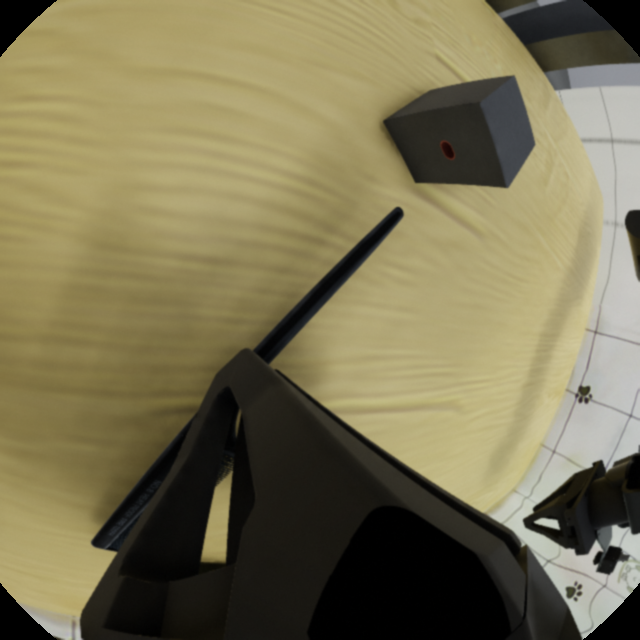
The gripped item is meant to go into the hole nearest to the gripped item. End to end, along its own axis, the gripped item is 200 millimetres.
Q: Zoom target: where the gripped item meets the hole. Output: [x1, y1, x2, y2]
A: [310, 80, 480, 250]
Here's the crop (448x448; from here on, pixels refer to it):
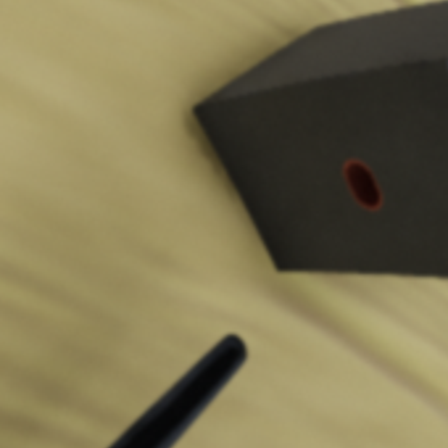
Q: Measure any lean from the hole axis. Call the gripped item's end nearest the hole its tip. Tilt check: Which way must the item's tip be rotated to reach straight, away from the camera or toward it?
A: The tip must be rotated 3° away from the camera.
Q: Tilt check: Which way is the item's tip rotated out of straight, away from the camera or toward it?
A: The tip is rotated 3° toward the camera.
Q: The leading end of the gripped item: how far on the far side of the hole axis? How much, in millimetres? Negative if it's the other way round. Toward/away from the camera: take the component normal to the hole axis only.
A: +2.9
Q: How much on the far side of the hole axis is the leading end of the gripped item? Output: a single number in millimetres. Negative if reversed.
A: +2.9
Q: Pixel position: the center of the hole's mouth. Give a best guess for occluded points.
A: (362,185)
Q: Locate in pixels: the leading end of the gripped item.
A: (241,342)
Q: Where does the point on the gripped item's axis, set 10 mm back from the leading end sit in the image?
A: (192,392)
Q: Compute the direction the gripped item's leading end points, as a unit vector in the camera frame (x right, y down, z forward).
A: [0.69, -0.72, 0.05]
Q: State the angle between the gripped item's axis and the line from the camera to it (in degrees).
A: 60
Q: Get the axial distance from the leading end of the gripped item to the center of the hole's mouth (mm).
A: 34.5
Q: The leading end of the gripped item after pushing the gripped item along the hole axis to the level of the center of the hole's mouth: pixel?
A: (370,211)
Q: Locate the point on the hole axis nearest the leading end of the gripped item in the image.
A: (230,314)
